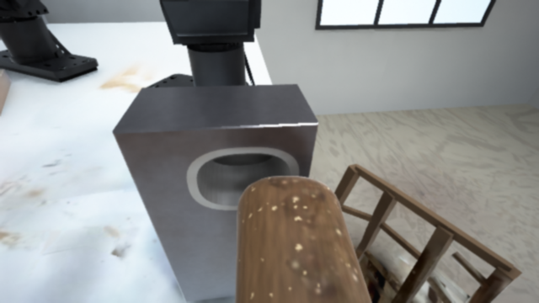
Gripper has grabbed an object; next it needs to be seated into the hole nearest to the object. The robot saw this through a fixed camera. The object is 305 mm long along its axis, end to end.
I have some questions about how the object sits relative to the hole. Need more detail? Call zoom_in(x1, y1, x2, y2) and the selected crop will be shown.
zoom_in(100, 13, 390, 303)
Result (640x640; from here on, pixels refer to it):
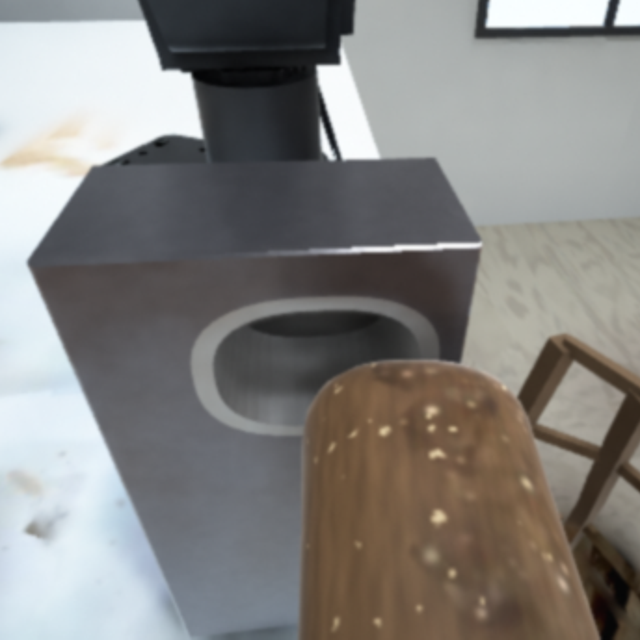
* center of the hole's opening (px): (319,372)
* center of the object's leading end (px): (408,404)
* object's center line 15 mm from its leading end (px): (419,485)
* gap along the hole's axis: 6.5 mm
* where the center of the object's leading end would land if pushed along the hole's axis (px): (401,374)
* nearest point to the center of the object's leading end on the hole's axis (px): (321,404)

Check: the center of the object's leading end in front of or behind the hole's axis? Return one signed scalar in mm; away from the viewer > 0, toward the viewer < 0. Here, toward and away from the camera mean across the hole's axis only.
3.4

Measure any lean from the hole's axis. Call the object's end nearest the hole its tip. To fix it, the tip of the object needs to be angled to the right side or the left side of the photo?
It needs to be angled to the left side.

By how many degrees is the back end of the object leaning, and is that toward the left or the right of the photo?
5°, toward the left.

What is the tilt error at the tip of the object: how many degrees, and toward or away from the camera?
6° away from the camera

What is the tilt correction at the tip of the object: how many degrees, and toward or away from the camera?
6° toward the camera
